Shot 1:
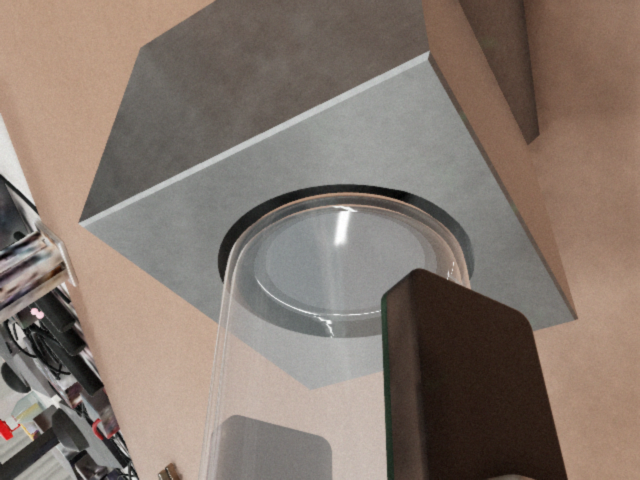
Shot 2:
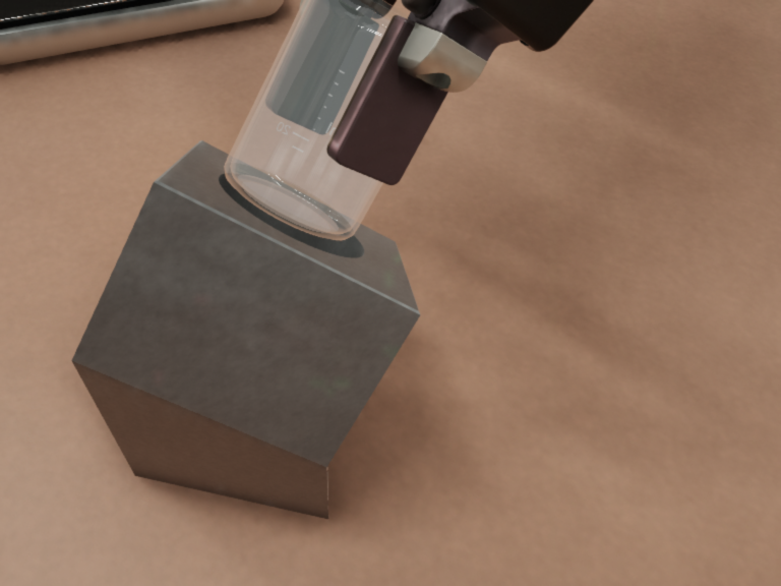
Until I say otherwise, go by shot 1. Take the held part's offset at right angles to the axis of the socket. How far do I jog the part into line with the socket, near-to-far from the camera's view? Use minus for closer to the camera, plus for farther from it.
+3 mm
